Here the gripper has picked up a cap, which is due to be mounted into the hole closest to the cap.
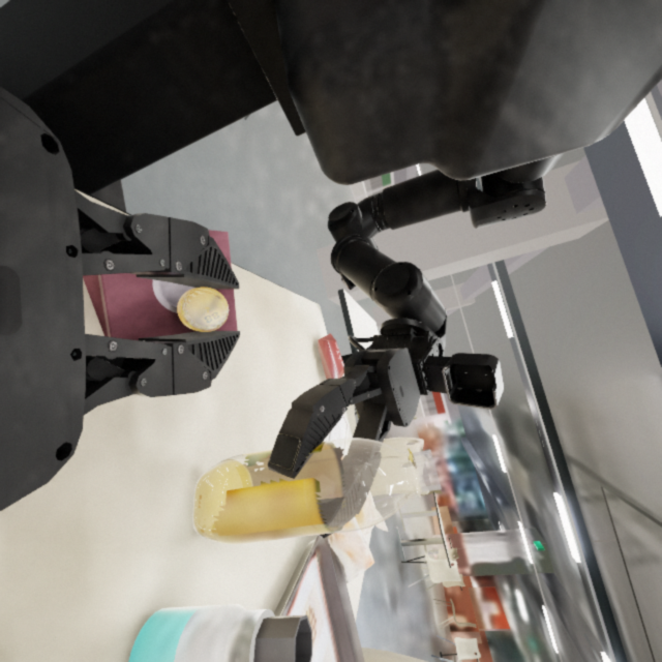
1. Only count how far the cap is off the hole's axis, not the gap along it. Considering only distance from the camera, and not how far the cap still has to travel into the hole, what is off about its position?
It is too far from the camera
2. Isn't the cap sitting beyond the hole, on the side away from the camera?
Yes
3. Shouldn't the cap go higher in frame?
Yes
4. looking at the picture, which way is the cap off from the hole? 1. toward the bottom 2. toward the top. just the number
1
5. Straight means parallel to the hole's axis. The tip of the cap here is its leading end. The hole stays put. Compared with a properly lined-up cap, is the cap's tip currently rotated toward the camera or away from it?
The tip is rotated 6° away from the camera.
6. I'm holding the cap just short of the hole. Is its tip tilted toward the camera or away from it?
Away from the camera.
